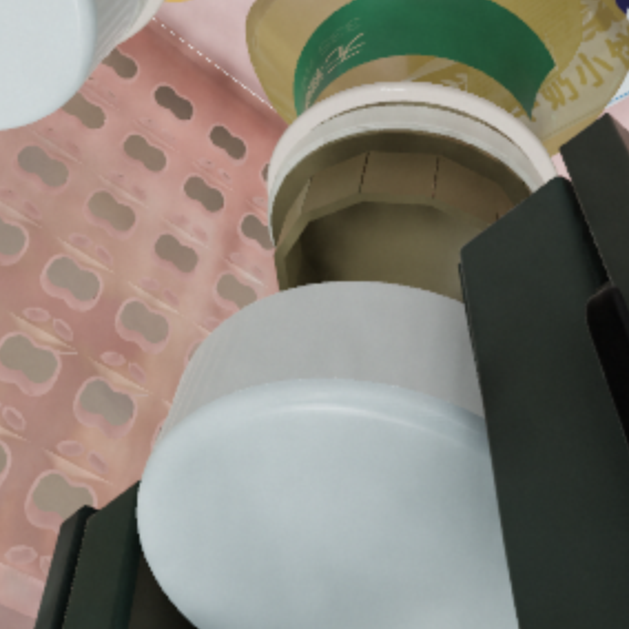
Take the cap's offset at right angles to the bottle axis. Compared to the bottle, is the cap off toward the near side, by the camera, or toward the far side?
Toward the near side, 9.5 mm.

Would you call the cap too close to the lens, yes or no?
Yes

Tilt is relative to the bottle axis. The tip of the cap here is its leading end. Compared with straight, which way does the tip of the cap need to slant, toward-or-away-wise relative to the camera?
Toward the camera

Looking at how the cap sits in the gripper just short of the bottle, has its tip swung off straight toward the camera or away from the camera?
Its tip has swung 12° away from the camera.
